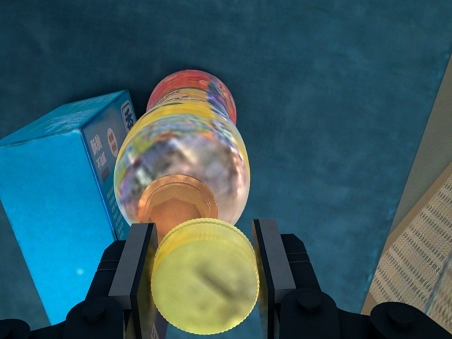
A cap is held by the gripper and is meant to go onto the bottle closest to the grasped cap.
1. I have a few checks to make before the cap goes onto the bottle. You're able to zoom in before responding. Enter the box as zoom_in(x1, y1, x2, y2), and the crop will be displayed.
zoom_in(90, 109, 320, 339)
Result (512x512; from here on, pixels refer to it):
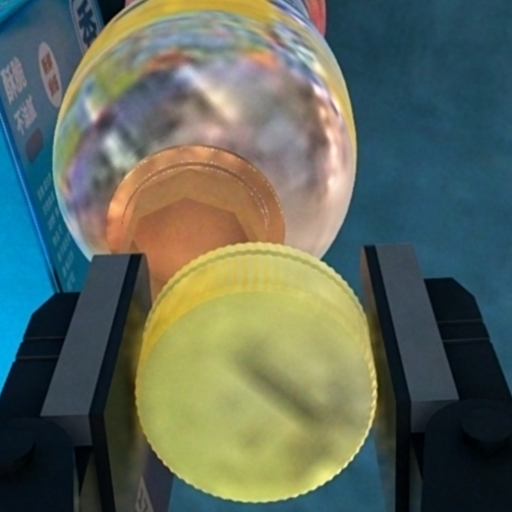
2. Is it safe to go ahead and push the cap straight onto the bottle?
Not yet. Tilt the cap's back end 3° further from the camera, pivoting on its leading end. Move the cap 11.4 mm to the left and 4.5 mm further from the camera. Then slide it straight on.
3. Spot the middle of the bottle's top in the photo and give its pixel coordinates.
[190, 258]
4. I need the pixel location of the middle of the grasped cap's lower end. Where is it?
[257, 348]
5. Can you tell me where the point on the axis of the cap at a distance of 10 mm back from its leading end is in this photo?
[255, 384]
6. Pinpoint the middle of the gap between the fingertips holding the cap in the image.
[257, 332]
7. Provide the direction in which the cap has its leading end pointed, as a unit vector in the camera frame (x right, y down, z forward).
[-0.02, -0.25, 0.97]
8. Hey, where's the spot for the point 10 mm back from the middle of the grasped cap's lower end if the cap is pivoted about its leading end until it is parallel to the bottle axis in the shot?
[255, 388]
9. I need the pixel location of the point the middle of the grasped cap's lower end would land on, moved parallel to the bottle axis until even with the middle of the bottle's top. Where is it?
[261, 242]
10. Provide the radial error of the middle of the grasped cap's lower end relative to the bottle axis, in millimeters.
12.2 mm
